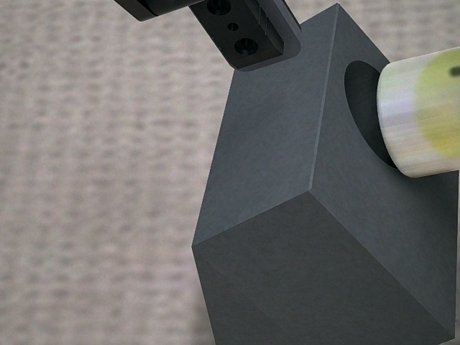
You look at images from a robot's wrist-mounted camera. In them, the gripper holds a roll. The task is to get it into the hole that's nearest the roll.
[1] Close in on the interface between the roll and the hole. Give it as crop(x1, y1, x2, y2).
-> crop(200, 0, 460, 260)
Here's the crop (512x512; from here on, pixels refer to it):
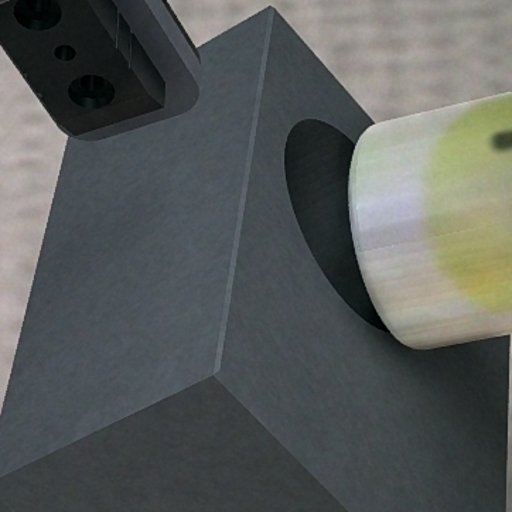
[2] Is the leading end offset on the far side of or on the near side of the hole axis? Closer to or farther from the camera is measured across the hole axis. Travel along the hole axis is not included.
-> far side
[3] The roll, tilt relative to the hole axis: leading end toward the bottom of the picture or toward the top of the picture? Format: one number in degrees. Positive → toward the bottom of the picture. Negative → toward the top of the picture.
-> -14
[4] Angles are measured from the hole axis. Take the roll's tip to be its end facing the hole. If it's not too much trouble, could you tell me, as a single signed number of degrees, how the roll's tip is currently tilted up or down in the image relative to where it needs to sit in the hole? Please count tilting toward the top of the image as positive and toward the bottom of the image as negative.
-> +14°
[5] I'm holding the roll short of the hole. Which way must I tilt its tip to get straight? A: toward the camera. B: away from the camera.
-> B
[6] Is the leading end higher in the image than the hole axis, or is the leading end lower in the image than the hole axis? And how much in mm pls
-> lower, 4.7 mm
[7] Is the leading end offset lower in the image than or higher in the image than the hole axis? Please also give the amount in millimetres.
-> lower, 4.7 mm
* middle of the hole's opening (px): (354, 225)
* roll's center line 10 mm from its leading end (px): (448, 226)
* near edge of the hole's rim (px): (308, 247)
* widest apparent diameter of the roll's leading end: 229 px
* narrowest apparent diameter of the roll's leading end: 83 px
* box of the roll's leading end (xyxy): [343, 126, 437, 350]
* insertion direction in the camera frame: [-0.75, 0.39, 0.53]
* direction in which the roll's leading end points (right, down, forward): [-0.85, 0.17, 0.49]
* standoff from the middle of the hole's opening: 4.3 mm
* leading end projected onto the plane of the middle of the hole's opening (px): (370, 248)
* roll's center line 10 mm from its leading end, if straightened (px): (443, 213)
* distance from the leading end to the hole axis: 4.8 mm
